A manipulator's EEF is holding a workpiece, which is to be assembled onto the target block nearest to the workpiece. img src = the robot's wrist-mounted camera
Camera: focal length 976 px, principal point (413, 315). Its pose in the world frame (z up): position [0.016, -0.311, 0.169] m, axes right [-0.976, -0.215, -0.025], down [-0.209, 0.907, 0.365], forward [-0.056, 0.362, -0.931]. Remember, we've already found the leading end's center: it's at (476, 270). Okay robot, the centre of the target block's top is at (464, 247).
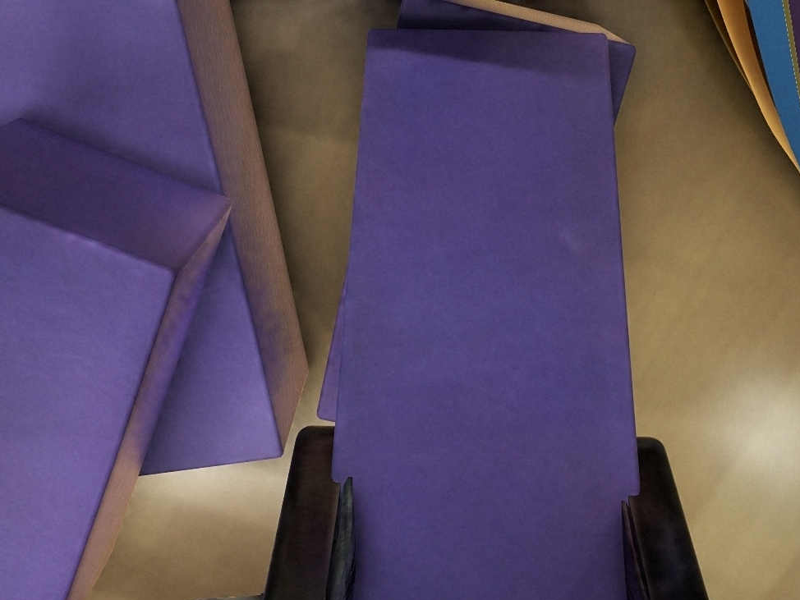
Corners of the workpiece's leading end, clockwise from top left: (367, 27), (606, 33), (572, 483), (363, 476)
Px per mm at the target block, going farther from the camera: 5.7
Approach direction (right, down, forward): [0.03, -0.37, 0.93]
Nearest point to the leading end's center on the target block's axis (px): (465, 258)
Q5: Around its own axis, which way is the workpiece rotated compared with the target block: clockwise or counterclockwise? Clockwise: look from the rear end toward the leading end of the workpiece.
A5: Counterclockwise
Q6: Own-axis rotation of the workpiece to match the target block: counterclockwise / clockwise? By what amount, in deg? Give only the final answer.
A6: 11.3 deg clockwise
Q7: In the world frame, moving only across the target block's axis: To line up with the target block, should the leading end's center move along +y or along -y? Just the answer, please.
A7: -y
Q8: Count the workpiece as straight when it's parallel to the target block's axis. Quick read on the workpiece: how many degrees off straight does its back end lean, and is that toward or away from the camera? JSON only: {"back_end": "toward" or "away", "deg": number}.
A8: {"back_end": "toward", "deg": 4.8}
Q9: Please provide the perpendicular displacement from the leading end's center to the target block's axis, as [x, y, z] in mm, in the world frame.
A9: [2.2, -1.6, 0.0]
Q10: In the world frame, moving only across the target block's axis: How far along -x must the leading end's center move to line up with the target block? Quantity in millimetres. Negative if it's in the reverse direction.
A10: -2.2
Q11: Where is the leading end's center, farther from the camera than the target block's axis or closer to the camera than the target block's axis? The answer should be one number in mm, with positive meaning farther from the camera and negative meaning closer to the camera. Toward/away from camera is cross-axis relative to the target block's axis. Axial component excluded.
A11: 2.2
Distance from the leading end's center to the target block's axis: 2.7 mm
